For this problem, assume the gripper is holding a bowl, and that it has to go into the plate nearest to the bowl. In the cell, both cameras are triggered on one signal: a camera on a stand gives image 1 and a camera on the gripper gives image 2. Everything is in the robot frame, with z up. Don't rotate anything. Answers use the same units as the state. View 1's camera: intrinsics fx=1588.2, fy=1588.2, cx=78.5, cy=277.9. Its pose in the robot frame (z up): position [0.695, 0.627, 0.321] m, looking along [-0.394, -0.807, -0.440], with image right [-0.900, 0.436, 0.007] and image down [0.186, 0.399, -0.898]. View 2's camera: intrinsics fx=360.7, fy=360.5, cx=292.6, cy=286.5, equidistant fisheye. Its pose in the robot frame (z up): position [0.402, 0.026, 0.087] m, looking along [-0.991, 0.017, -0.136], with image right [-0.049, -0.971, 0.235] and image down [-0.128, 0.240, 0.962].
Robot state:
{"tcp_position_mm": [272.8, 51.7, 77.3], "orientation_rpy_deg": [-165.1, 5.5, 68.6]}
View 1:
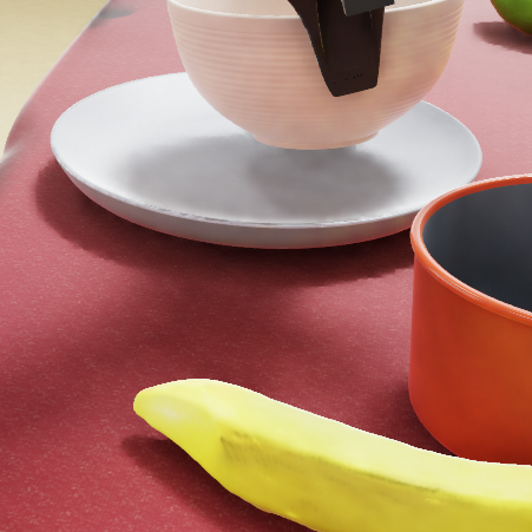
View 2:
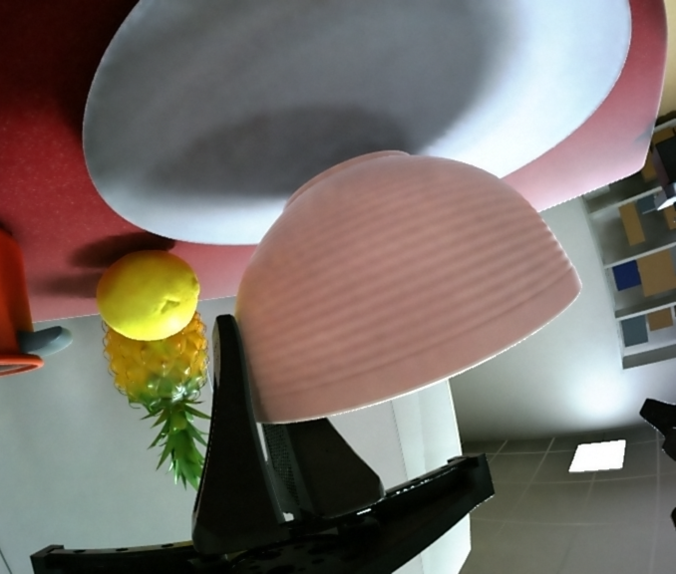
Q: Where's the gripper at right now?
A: [272.8, 51.7, 77.3]
